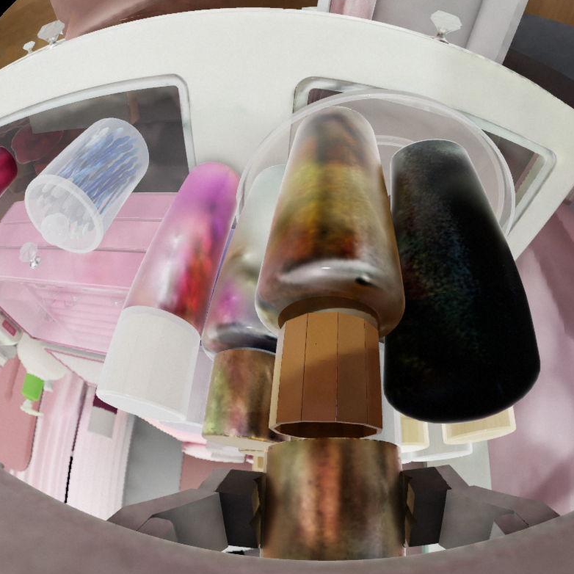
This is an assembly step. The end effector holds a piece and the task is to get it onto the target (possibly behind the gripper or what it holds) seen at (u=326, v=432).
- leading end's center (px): (332, 454)
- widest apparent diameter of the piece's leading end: 136 px
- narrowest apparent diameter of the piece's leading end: 28 px
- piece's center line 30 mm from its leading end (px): (333, 553)
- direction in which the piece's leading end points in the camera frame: [0.00, -0.78, 0.62]
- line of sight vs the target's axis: 80°
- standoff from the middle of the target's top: 6.6 mm
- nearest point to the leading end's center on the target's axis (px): (325, 454)
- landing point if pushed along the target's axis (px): (333, 432)
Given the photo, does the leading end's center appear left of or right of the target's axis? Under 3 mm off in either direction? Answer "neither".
neither
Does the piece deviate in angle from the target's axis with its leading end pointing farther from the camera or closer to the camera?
farther
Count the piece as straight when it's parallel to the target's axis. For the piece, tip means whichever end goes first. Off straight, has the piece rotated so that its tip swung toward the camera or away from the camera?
Away from the camera
